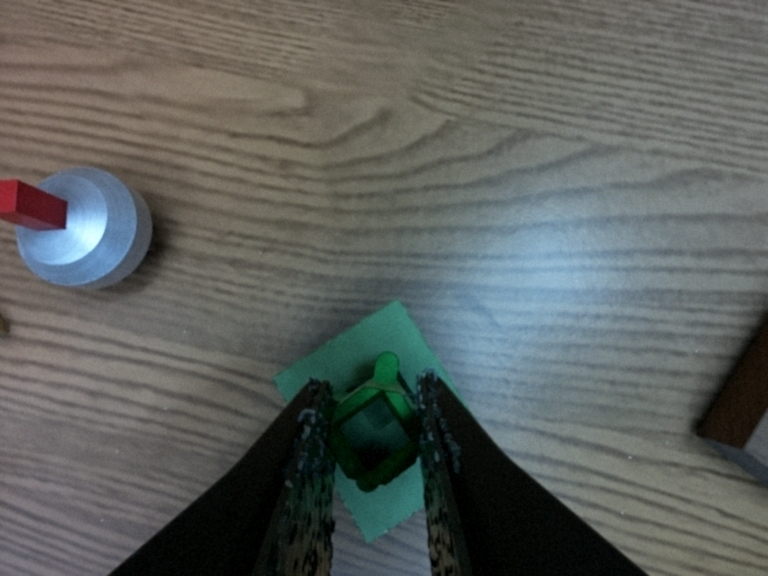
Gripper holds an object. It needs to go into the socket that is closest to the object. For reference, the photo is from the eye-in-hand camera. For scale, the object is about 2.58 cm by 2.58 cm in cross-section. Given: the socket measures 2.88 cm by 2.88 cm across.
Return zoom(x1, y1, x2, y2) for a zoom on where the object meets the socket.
zoom(280, 250, 580, 550)
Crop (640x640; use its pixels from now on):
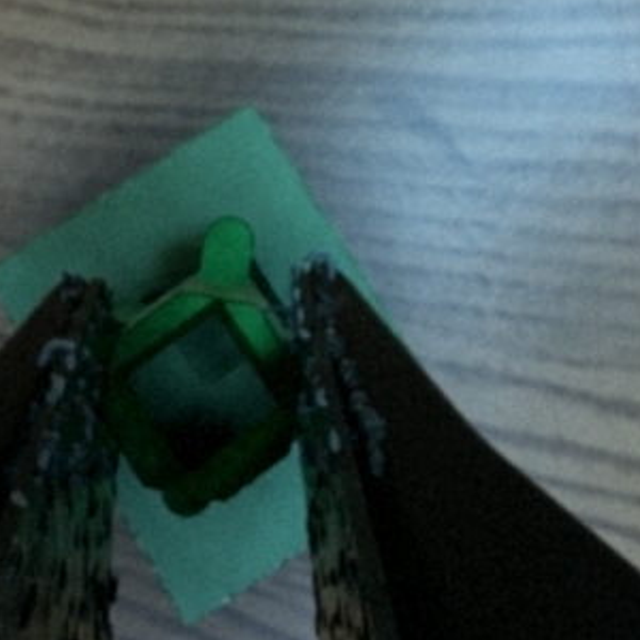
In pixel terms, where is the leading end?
(214, 336)
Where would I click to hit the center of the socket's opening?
(209, 374)
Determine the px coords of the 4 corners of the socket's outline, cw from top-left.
(73, 342), (239, 235), (347, 407), (177, 519)
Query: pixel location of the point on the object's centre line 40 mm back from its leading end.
(203, 383)
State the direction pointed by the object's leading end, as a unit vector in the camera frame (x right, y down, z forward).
[0.02, 0.17, 0.98]
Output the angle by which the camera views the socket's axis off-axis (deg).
11°
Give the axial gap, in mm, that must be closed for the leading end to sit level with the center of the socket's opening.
Hard to tell when looking along the axis: roughly 0 to 11 mm. A side view would settle it.
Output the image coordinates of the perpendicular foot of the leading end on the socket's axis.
(209, 375)
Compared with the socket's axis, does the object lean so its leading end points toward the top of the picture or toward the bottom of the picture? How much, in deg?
Down, 2°
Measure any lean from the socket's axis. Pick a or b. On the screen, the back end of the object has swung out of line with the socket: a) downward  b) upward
b
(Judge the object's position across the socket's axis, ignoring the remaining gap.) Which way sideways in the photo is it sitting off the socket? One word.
right
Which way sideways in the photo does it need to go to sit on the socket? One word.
left
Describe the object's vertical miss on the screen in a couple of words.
Too far up
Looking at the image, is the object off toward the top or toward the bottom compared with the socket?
It's off toward the top of the image.
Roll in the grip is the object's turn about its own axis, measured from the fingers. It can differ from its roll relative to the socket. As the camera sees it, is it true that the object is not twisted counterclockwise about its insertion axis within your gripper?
No
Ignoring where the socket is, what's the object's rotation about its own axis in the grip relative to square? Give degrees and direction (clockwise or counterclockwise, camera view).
32° counterclockwise
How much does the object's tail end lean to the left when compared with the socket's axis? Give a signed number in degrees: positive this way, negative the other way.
0
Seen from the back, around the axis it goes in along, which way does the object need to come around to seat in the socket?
Clockwise
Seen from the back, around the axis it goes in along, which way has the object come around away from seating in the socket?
Counterclockwise
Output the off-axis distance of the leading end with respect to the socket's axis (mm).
5.5 mm
